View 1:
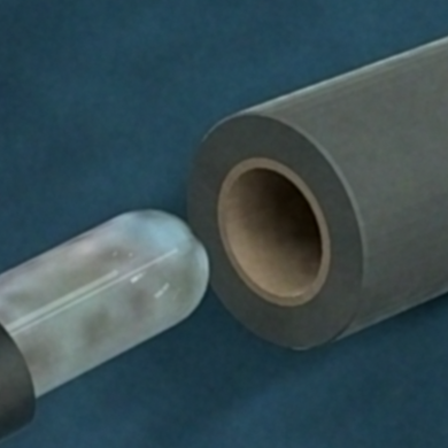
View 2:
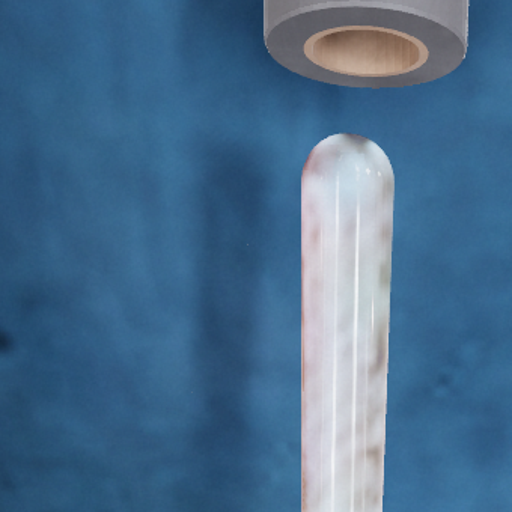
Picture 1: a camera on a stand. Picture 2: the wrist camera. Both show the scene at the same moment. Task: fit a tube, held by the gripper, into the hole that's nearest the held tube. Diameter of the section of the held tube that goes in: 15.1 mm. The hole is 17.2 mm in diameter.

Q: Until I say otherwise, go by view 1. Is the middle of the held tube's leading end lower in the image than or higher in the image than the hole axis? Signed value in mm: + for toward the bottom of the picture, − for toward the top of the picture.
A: -2
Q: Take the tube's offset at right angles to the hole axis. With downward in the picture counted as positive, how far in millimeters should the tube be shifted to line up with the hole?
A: +2 mm
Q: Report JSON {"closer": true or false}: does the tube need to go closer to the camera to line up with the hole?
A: {"closer": true}
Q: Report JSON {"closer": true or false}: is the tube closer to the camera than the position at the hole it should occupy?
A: {"closer": false}
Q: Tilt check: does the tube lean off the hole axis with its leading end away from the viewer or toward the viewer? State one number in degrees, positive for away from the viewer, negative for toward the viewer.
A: -7
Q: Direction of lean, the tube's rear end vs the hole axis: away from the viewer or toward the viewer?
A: Away
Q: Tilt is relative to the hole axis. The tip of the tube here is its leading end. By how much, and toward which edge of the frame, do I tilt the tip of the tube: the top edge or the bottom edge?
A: 5° toward the bottom edge
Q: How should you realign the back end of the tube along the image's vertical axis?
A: Tilt it up
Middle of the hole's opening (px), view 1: [273, 232]
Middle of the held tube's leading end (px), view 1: [192, 246]
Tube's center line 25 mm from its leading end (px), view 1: [40, 325]
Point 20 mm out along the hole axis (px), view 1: [162, 276]
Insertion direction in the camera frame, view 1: [0.65, -0.29, 0.70]
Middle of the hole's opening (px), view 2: [366, 53]
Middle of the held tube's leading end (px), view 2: [348, 133]
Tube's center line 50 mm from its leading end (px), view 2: [343, 426]
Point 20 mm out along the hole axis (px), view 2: [363, 183]
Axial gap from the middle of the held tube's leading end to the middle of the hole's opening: 12 mm
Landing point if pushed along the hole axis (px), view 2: [350, 53]
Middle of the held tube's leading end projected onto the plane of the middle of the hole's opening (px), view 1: [260, 220]
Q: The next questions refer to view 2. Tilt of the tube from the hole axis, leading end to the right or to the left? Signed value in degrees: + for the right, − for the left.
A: 0
